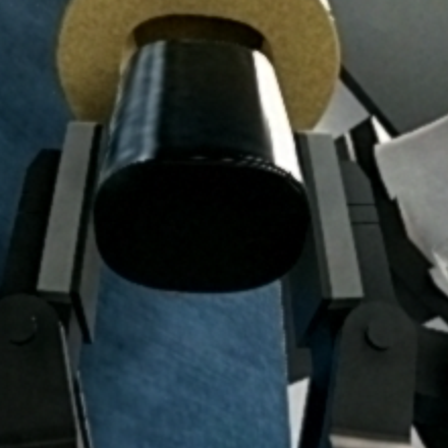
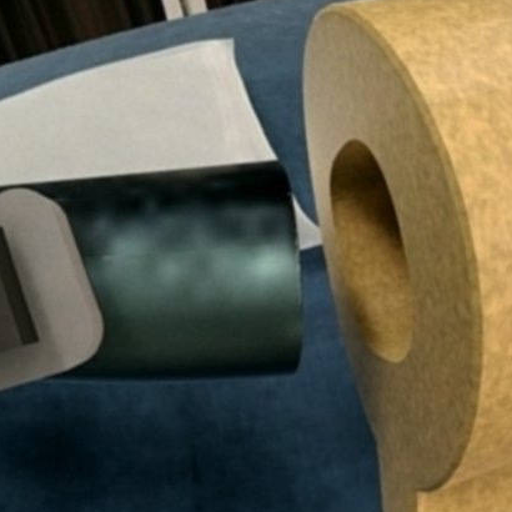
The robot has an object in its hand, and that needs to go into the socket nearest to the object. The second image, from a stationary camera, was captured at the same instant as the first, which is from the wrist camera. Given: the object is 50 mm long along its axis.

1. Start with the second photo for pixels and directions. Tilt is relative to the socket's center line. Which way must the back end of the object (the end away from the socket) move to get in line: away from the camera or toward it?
Away from the camera
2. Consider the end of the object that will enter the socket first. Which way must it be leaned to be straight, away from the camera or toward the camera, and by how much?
Toward the camera, 1.9°
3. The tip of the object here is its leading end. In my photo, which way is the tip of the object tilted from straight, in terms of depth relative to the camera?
Away from the camera
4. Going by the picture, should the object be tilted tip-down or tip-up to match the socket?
tip-up
